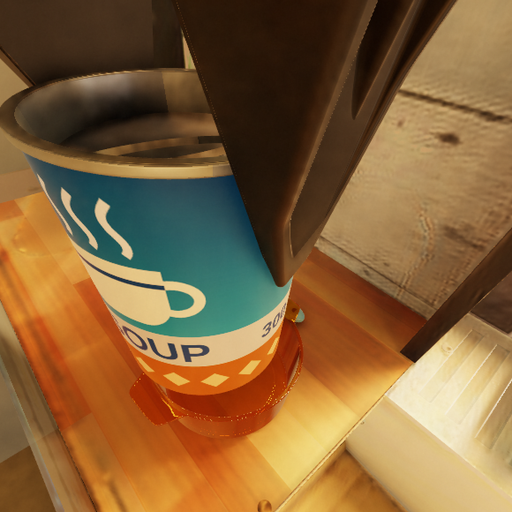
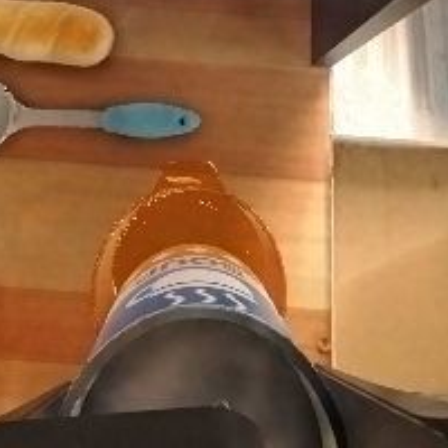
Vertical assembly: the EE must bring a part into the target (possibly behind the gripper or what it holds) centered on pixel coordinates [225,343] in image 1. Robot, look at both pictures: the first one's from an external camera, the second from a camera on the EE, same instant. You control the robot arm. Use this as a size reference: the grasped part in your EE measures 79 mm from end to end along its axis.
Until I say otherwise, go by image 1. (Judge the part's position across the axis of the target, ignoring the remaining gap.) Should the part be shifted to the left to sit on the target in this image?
No
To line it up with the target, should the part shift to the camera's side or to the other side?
the other side
